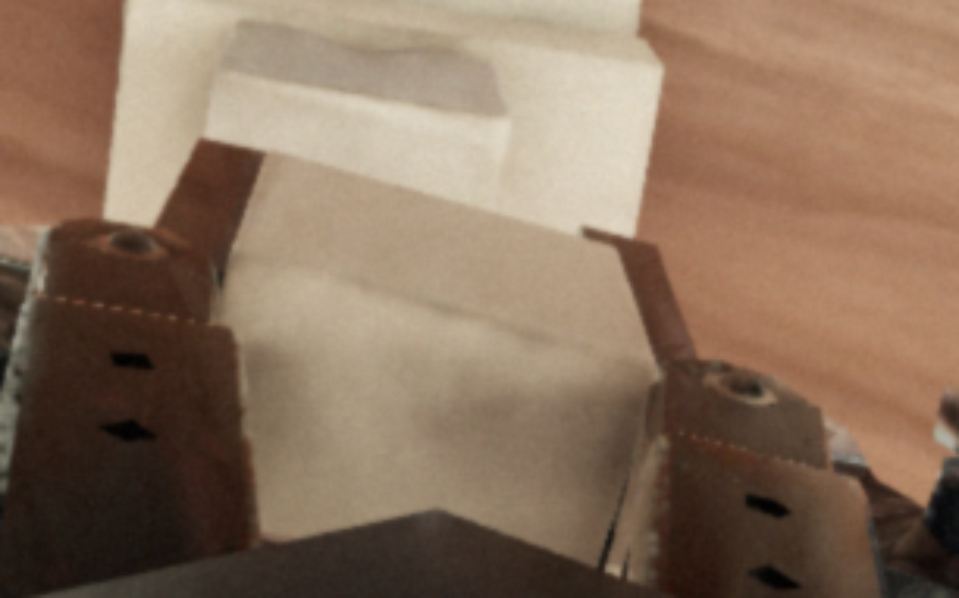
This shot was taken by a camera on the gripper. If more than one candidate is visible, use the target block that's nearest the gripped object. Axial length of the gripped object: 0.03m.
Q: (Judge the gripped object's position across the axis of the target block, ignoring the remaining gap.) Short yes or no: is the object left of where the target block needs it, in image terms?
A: No
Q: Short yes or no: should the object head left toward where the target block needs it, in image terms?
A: Yes
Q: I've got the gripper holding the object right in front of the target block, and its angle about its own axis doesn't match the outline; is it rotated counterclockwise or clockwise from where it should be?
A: It's rotated 6° clockwise from where it should be.
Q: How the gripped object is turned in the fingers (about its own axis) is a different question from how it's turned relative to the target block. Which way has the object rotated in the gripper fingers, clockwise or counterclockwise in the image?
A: Clockwise
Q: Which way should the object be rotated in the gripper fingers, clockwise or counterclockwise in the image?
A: Counterclockwise
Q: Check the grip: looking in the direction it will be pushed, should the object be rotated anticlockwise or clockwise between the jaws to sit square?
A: It should be rotated anticlockwise between the jaws.
